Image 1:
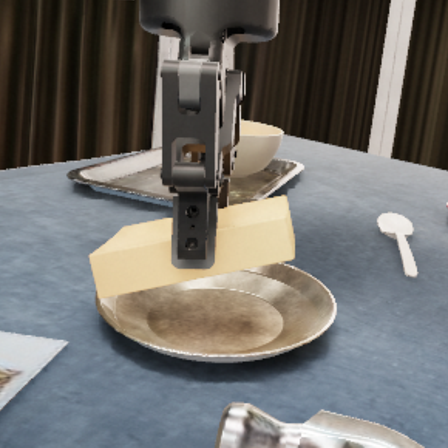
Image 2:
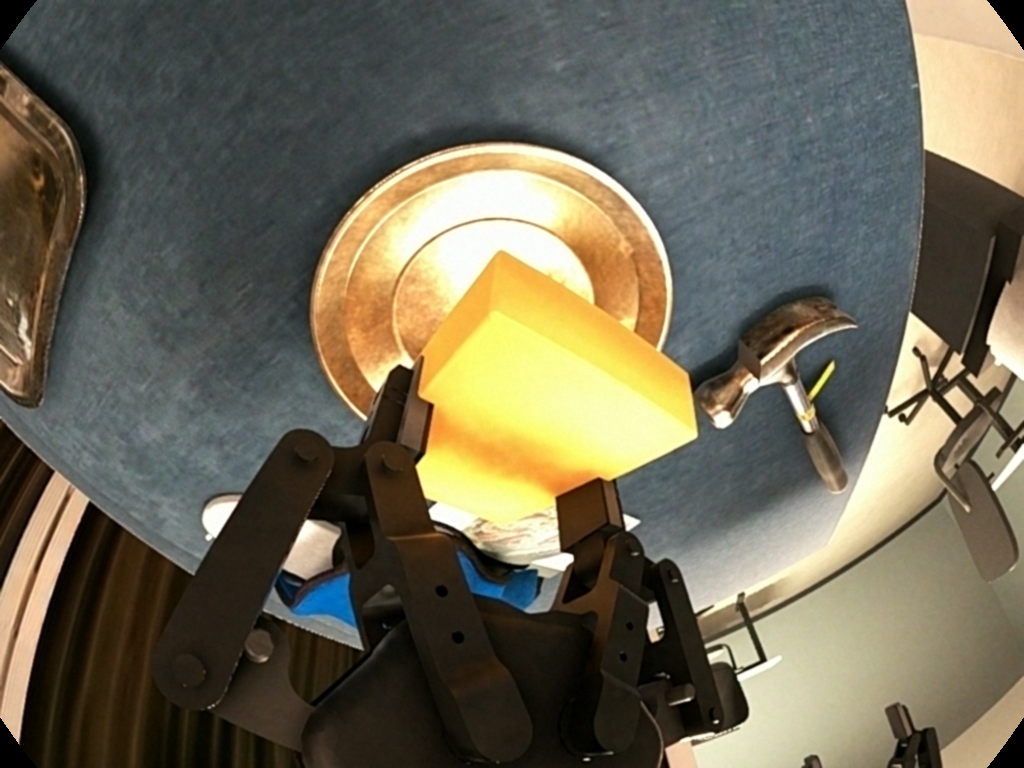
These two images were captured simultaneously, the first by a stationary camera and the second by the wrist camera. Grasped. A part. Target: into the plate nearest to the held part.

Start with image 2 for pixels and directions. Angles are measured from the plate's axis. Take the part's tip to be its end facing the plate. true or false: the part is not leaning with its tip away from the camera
true
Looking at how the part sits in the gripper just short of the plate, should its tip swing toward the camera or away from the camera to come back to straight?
Its tip should swing 10° away from the camera.
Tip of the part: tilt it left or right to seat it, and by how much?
Left by 16°
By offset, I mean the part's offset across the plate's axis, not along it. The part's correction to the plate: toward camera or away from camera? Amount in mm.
Toward camera, 12 mm.
